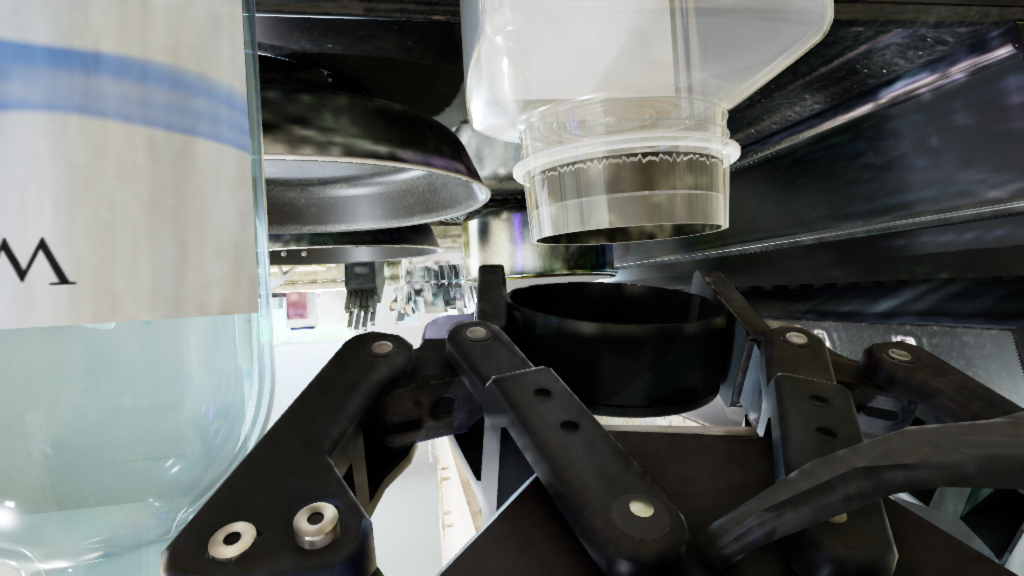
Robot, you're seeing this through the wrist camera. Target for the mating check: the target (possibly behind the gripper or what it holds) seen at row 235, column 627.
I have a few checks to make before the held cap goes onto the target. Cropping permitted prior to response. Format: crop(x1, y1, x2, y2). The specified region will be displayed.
crop(310, 146, 740, 576)
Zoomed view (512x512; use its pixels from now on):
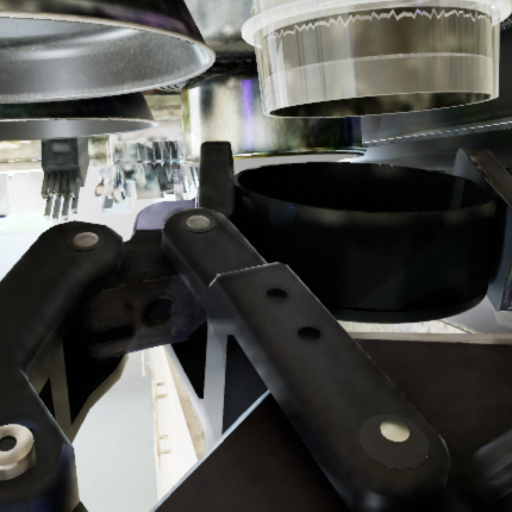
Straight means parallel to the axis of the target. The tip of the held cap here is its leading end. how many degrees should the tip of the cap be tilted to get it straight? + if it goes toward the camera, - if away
-9.7°
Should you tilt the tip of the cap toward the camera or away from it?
away
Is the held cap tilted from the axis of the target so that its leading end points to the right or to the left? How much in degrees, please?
Right, 7.0 degrees
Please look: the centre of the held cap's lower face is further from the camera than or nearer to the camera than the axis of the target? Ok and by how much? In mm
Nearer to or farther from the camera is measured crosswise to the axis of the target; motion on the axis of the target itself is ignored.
Can't tell exactly from this view: probably between 7 mm nearer and 5 mm further. A closer look or another angle would help.
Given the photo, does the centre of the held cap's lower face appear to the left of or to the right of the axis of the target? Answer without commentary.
Left
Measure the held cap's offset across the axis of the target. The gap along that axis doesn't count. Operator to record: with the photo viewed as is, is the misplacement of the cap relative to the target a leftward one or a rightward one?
Leftward
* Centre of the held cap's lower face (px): (359, 183)
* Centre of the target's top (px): (377, 106)
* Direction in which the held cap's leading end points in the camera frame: [0.03, -0.98, -0.18]
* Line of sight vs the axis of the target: 85.1 degrees
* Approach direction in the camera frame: [-0.06, -1.00, 0.01]
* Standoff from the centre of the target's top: 16 mm
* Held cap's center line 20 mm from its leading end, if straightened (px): (365, 278)
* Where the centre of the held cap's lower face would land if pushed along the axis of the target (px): (354, 107)
